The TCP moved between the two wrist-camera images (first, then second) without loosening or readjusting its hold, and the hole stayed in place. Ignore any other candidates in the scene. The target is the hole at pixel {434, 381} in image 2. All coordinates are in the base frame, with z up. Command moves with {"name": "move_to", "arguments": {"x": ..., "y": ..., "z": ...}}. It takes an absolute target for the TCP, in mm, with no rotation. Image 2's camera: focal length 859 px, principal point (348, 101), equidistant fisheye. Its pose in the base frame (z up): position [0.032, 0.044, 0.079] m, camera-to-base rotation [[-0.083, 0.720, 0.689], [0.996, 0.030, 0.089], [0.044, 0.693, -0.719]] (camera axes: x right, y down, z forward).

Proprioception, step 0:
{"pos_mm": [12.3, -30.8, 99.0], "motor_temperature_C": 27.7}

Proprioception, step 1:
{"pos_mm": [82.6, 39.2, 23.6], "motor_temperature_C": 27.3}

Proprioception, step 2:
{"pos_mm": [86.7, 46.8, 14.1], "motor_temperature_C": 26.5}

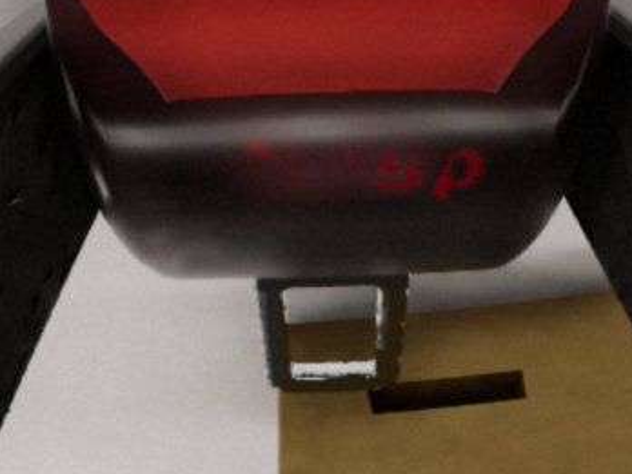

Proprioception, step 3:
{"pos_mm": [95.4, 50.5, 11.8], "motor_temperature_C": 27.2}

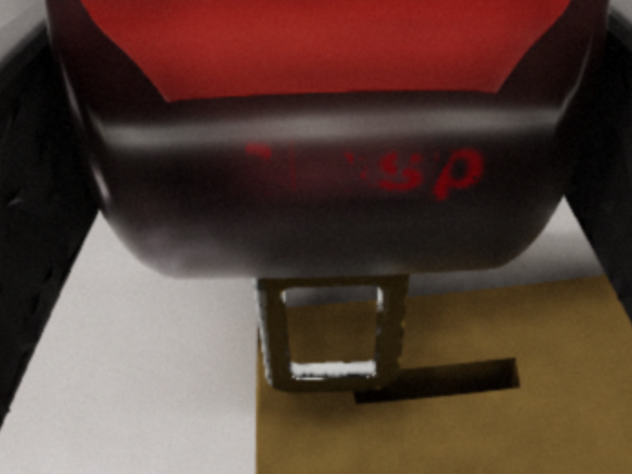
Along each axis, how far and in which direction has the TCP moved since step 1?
[12.8, 11.3, -11.8]

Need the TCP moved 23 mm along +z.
{"name": "move_to", "arguments": {"x": 95.4, "y": 50.5, "z": 34.8}}
